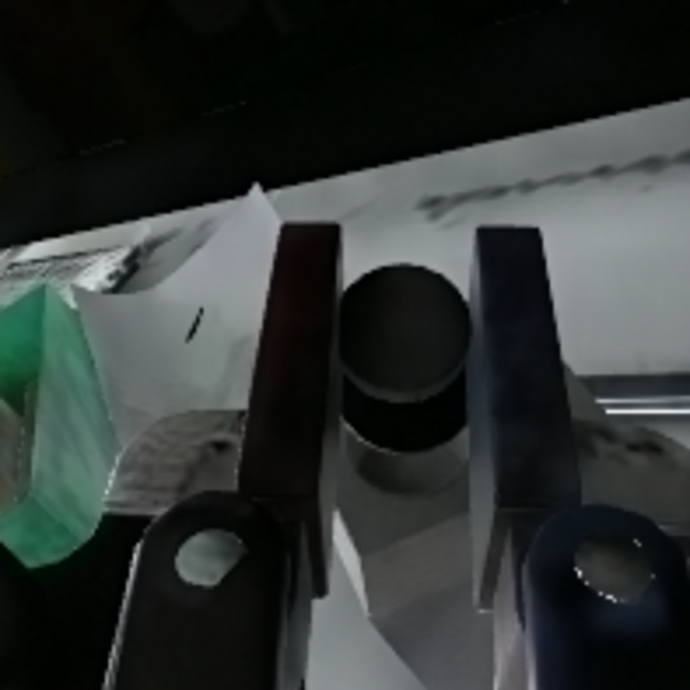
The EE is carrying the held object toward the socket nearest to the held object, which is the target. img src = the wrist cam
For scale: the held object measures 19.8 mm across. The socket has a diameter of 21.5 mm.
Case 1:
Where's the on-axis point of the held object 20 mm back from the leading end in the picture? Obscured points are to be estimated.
(401, 330)

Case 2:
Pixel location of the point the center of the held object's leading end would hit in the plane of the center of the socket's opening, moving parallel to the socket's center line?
(412, 493)

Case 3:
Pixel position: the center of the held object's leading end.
(406, 386)

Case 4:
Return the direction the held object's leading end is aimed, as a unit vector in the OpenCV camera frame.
[0.12, 0.39, 0.91]

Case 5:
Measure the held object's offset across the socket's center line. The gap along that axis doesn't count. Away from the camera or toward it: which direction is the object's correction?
Away from the camera.

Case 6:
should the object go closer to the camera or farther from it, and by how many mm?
farther from the camera, 10 mm

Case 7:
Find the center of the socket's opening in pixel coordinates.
(407, 441)

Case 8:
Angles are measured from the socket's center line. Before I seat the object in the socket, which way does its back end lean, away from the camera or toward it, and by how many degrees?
Toward the camera, by 18.9 degrees.

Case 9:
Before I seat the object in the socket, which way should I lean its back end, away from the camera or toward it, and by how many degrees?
Away from the camera, by 18.9 degrees.

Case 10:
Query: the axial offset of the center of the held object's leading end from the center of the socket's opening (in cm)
2.9 cm

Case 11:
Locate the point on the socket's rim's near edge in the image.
(410, 495)

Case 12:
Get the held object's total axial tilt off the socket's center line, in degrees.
18.9 deg

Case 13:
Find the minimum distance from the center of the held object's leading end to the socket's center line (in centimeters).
1.1 cm
